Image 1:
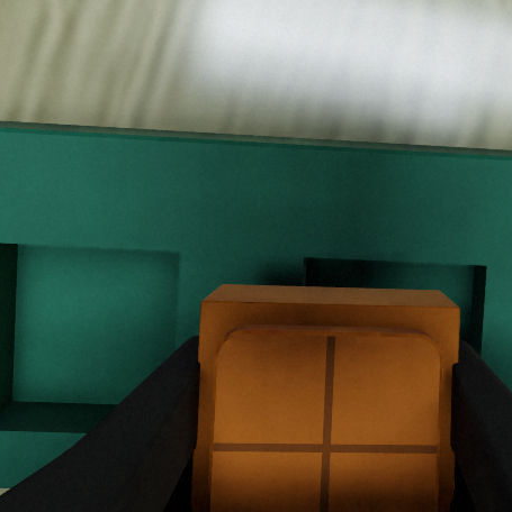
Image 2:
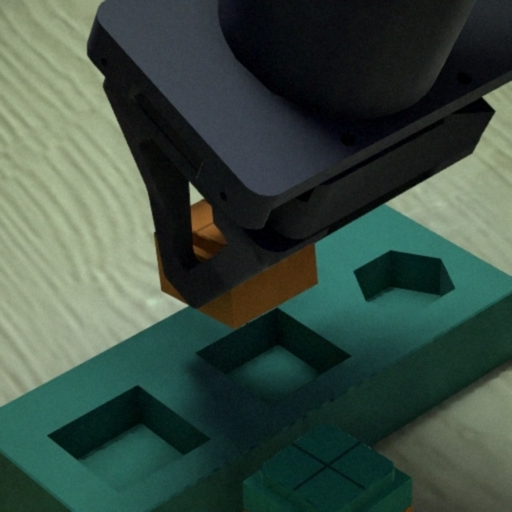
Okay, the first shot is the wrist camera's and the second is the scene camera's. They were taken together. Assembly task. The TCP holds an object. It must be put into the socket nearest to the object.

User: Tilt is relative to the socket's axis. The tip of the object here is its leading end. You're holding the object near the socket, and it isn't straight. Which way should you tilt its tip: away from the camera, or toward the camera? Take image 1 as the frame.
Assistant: toward

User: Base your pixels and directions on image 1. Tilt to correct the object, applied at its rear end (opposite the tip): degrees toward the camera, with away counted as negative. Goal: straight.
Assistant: -6°

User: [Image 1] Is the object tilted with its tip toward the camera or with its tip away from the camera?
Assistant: It's tilted 6° with its tip away from the camera.

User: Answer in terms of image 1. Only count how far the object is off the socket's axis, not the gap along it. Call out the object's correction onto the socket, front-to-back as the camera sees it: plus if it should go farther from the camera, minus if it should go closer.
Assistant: +2.6 mm

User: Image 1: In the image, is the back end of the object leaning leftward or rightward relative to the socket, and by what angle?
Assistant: Rightward, 2°

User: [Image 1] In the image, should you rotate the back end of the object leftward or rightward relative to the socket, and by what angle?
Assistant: Leftward, 2°

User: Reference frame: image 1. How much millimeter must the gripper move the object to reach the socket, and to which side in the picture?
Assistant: 10.4 mm to the right

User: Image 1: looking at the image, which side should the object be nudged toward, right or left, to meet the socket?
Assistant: right
